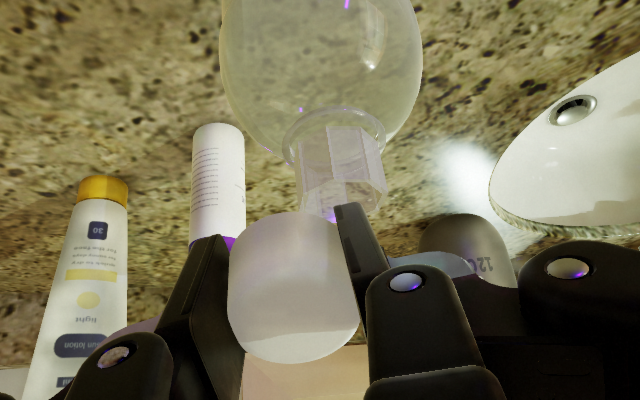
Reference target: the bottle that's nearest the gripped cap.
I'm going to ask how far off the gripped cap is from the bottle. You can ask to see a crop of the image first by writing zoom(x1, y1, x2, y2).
zoom(100, 70, 430, 400)
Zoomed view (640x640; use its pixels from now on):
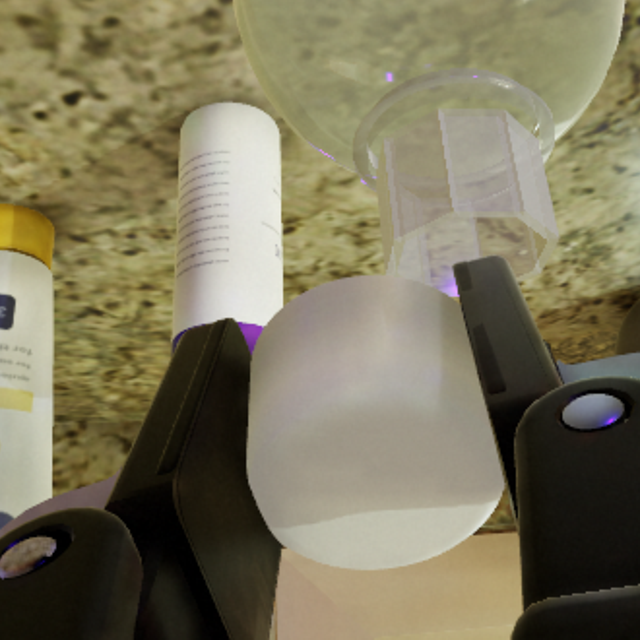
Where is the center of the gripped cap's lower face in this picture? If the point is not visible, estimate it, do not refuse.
[369, 368]
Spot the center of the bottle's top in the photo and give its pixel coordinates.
[471, 257]
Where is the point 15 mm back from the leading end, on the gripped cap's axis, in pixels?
[377, 463]
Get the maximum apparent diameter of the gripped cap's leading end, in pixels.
236 px
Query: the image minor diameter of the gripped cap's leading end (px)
177 px
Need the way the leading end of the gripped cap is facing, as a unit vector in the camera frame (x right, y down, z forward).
[-0.10, -0.56, 0.82]
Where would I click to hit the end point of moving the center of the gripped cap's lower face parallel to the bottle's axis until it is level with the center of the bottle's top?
[360, 266]
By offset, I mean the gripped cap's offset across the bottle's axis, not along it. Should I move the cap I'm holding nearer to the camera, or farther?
I should move it farther.
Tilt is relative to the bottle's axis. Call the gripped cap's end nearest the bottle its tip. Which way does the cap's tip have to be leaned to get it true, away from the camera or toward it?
Toward
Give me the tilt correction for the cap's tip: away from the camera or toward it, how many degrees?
Toward the camera, 24°
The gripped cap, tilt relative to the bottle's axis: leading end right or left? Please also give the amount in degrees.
left, 1°
